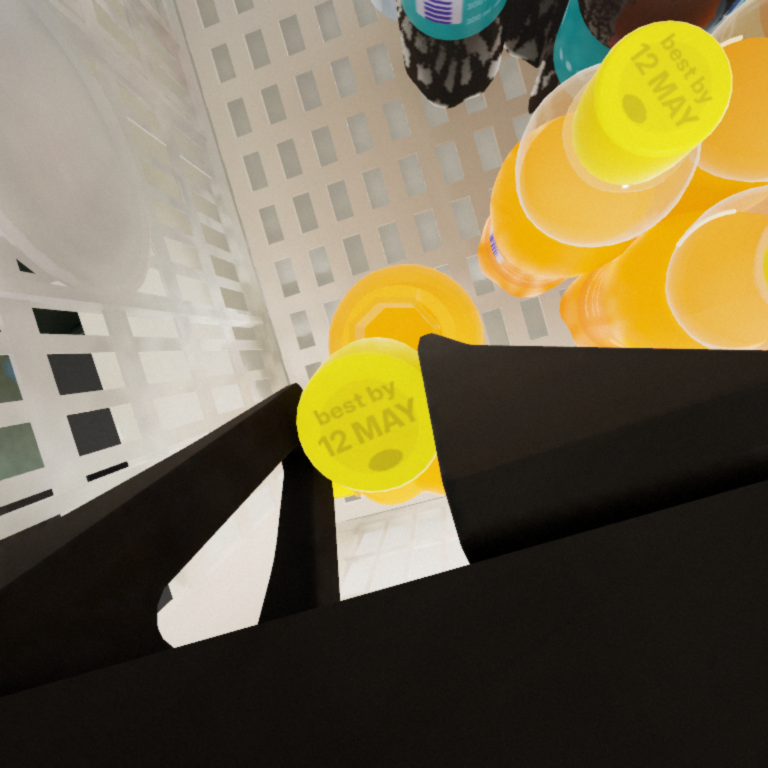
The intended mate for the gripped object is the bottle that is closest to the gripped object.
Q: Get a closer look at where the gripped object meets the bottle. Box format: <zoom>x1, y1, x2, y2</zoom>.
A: <zoom>260, 220, 600, 560</zoom>
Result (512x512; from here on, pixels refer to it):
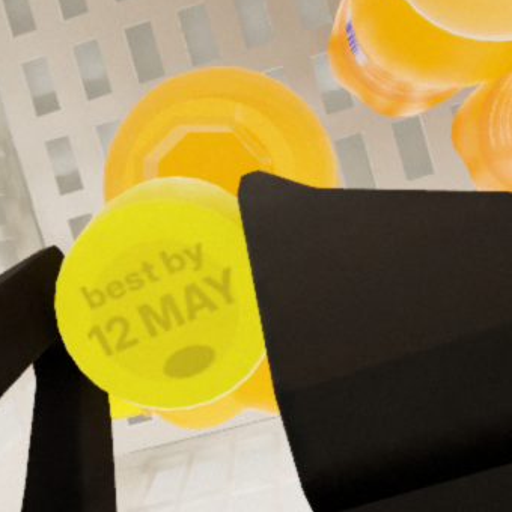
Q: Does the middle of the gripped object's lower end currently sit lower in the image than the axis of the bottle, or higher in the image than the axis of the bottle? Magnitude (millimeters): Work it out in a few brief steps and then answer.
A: Leading end at (177, 269), bottle at (201, 184)
Gap along the axis ≈ 9.0 mm
Pushed straight on, it lands at (185, 263)
Its miss has a component of 78.8 px down in the image
Scale that way ≈ 6.29 px/mm
Offset = 78.8 / 6.29 = 12.5 mm
Answer: 12.5 mm lower
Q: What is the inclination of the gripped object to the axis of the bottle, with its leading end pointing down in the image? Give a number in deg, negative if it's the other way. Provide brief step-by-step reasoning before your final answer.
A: Leading end at (177, 269)
10 mm back along its center line: (170, 289)
If it were straight, that would be at (167, 277)
The difference has a component of 12.5 px down in the image
At about 7.43 px/mm, that's 12.5 / 7.43 = 1.7 mm
Its rear end leans asin(1.7 / 10) = 10° that way, so its leading end points up in the image
Answer: -10
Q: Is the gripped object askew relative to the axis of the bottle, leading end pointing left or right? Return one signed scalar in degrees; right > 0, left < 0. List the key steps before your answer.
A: Leading end at (177, 269)
10 mm back along its center line: (170, 289)
If it were straight, that would be at (167, 277)
The difference has a component of 3.3 px right
At about 7.4 px/mm, that's 3.3 / 7.4 = 0.4 mm
Its rear end leans asin(0.4 / 10) = 2° that way, so its leading end points left
Answer: -2
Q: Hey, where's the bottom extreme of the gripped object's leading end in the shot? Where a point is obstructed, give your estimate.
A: (178, 357)
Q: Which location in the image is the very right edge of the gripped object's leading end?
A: (272, 269)
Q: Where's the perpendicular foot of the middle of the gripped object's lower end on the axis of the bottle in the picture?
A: (194, 183)
